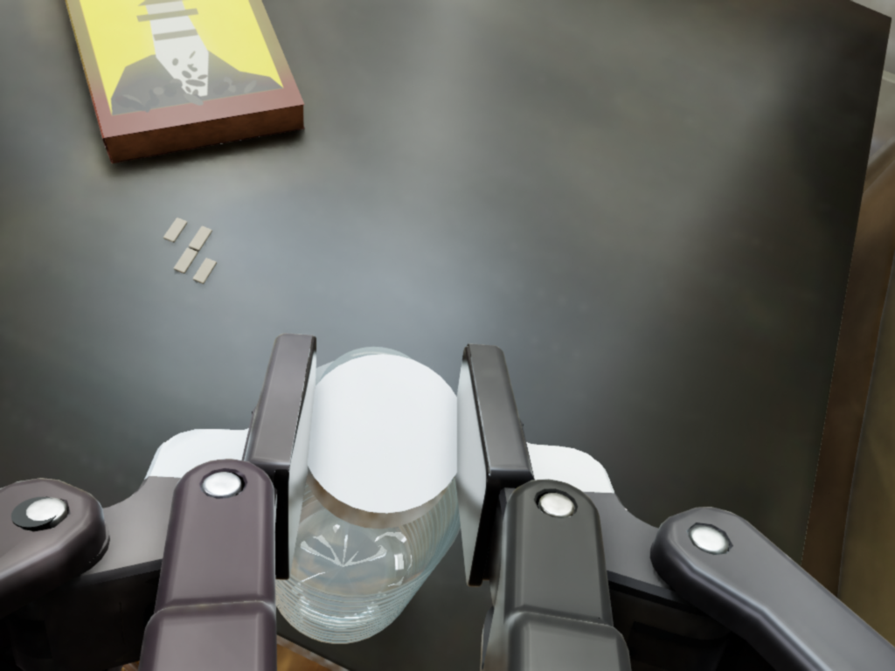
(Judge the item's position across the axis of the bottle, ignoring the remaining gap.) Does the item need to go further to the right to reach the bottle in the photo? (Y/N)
N

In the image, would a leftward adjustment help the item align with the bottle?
Yes

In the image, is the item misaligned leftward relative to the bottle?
No

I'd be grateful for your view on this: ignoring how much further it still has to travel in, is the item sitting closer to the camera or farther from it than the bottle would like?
closer

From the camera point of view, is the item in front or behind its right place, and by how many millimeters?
In front, 13 mm
